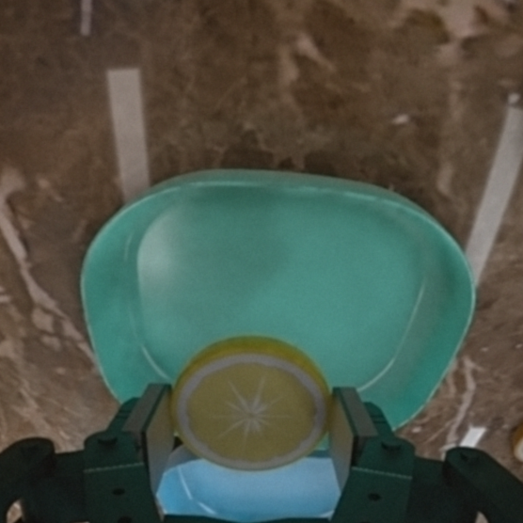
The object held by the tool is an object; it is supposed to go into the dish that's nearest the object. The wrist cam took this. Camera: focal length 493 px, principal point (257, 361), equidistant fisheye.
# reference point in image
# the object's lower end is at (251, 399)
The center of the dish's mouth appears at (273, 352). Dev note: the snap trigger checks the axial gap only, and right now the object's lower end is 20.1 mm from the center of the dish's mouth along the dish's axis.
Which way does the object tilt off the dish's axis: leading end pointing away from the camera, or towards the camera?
away
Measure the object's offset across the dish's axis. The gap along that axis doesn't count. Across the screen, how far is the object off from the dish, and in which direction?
6.8 mm to the left
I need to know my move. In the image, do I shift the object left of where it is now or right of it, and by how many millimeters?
Right of it, 6.8 mm
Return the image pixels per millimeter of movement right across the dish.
2.8
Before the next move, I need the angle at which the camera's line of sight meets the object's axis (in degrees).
38°
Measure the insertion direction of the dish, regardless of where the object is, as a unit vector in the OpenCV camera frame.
[0.04, -0.76, 0.65]
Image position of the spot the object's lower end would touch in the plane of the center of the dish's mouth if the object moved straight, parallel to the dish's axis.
(254, 353)
